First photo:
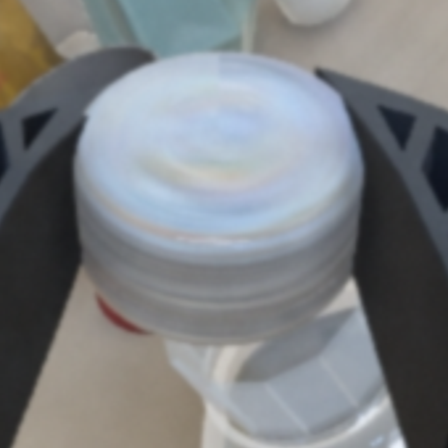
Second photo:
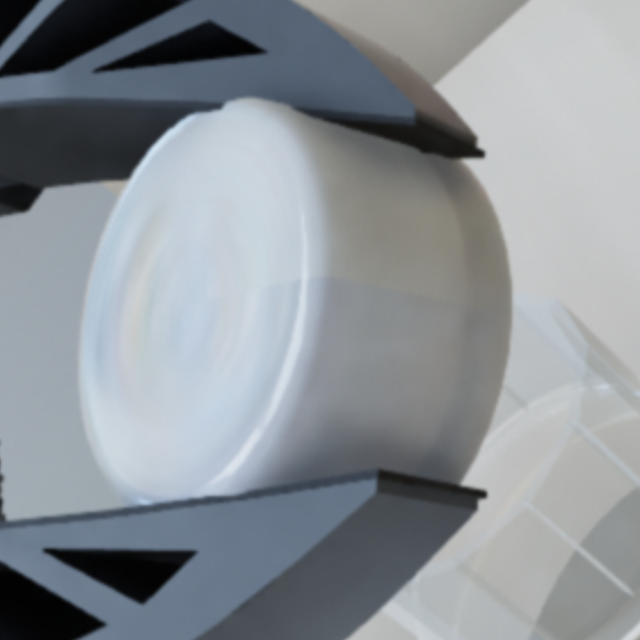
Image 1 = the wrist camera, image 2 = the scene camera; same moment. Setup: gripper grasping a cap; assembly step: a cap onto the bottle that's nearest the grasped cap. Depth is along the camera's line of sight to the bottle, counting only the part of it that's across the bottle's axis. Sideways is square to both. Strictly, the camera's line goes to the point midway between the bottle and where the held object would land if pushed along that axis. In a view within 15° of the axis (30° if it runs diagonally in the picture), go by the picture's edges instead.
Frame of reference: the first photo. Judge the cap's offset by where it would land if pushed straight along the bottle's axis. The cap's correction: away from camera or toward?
Toward the camera.
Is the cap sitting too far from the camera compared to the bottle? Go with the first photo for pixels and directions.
Yes
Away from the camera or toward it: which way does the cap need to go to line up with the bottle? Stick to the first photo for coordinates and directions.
toward
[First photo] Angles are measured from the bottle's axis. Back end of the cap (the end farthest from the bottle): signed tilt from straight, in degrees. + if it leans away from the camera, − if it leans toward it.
-13°
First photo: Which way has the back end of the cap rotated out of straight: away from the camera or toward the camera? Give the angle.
Toward the camera, 13°
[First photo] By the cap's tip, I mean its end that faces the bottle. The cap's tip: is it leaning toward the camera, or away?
away
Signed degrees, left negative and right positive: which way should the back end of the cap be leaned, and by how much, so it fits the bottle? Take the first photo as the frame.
-21°
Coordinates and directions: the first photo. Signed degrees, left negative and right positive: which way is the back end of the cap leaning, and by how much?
+21°
